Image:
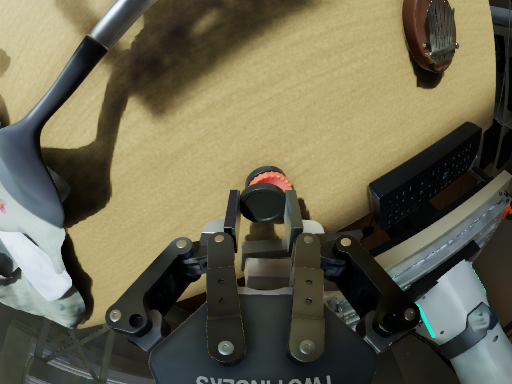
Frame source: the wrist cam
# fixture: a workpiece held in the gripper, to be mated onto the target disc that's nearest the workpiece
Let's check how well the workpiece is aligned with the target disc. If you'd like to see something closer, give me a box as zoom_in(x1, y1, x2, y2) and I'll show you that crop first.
zoom_in(210, 140, 310, 240)
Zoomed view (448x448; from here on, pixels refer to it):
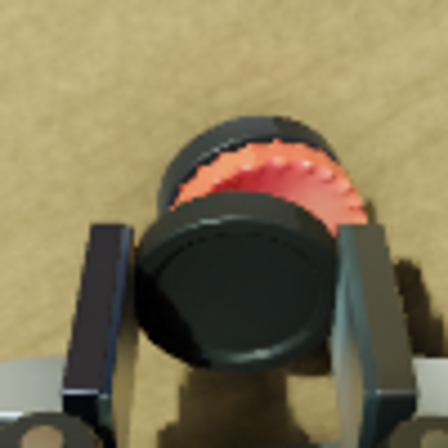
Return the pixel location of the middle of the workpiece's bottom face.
(237, 271)
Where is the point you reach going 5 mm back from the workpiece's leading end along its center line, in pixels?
(237, 294)
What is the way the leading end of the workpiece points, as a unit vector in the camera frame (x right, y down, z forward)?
[0.02, -0.65, 0.76]
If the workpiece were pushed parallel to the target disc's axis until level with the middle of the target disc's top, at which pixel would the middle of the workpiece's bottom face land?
(230, 249)
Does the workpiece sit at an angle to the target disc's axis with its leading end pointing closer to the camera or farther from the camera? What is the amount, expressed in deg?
1° closer
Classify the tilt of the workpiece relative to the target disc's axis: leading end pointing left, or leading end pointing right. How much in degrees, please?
12° right
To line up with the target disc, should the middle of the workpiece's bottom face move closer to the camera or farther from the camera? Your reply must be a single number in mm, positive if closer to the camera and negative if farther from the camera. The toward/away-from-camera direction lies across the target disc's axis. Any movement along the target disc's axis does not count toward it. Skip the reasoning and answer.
-2.3
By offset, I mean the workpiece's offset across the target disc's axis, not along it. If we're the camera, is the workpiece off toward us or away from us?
toward us
